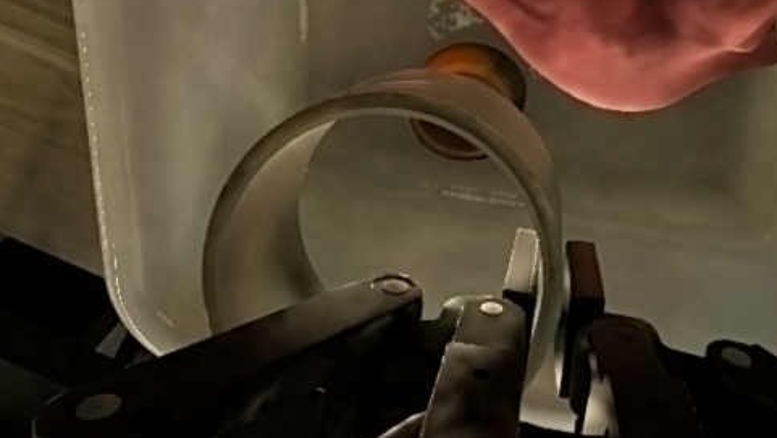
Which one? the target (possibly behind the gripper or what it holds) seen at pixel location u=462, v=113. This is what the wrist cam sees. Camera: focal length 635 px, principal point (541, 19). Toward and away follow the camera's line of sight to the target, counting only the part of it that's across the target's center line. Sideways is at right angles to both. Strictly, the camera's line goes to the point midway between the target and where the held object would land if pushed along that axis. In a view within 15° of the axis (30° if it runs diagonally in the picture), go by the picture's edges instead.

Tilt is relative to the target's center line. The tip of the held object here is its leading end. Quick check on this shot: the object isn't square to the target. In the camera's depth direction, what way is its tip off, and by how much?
Away from the camera, 15°
